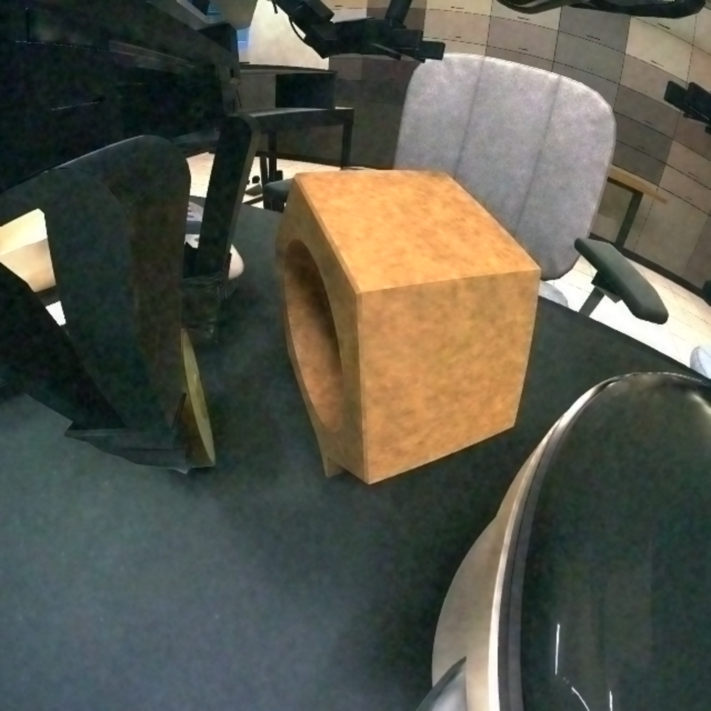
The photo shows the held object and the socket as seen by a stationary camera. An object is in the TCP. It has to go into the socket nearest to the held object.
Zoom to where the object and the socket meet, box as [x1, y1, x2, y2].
[60, 160, 440, 540]
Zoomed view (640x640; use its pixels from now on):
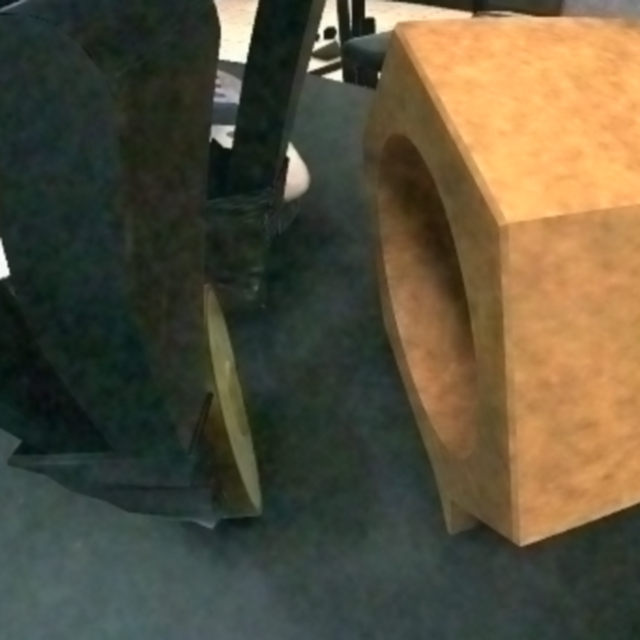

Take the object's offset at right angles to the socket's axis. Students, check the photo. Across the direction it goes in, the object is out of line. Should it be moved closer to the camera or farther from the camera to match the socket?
Closer

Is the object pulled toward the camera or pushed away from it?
pushed

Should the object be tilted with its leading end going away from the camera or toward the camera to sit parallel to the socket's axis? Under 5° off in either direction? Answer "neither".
neither

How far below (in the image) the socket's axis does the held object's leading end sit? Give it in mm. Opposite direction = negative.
+10

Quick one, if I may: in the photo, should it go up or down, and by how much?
Up, 10 mm

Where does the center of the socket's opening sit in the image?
[417, 296]

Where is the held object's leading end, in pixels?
[239, 396]

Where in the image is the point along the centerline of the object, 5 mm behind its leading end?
[214, 402]

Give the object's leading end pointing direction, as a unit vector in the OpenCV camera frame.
[0.92, -0.20, 0.34]

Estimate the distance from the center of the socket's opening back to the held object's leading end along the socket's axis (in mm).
33 mm

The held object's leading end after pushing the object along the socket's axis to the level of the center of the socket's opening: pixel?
[399, 359]

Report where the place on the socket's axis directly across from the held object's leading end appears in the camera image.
[204, 341]

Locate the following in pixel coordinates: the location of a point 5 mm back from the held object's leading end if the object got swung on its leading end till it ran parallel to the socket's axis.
[214, 402]
